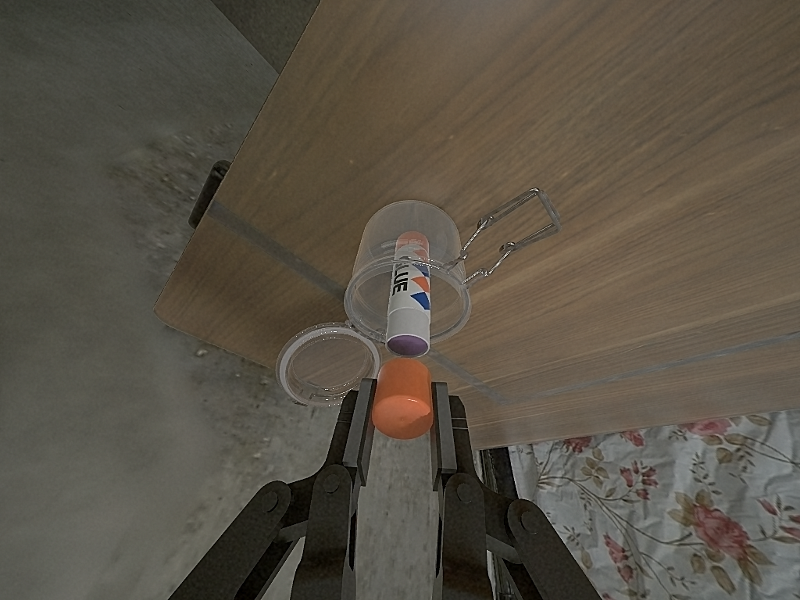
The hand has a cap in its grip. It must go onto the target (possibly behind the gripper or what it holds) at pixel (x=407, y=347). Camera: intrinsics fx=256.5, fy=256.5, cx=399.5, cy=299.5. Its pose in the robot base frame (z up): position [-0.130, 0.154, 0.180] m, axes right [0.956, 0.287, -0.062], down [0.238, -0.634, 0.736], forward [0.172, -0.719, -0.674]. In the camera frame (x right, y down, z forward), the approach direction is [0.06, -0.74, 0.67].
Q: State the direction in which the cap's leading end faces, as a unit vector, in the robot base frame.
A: [0.11, -0.36, -0.93]
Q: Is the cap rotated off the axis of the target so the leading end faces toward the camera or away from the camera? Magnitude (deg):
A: 22° away
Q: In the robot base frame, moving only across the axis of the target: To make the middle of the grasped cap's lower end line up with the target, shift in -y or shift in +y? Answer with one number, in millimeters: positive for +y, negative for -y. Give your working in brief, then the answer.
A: Move right ≈ 0.6 mm, along [0.96, 0.28, 0.00]
Move away from the camera ≈ -0.1 mm, along [0.28, -0.96, 0.00]
y: 0.6 × 0.28 + -0.1 × -0.96 = 0.3 mm
Final answer: 0.3
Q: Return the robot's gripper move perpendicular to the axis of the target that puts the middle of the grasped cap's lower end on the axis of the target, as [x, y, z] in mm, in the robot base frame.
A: [0.5, 0.3, 0.0]
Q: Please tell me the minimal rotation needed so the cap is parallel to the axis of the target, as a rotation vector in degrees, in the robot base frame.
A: [21, 6, 0]
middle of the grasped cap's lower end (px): [404, 379]
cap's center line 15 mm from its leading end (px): [403, 402]
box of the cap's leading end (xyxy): [378, 357, 431, 398]
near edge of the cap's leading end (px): [405, 357]
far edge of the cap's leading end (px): [403, 398]
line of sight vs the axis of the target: 58°
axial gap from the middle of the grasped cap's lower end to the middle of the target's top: 18.9 mm
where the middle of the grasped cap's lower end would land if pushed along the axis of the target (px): [406, 347]
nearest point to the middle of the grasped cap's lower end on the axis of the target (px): [405, 378]
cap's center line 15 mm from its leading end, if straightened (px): [403, 408]
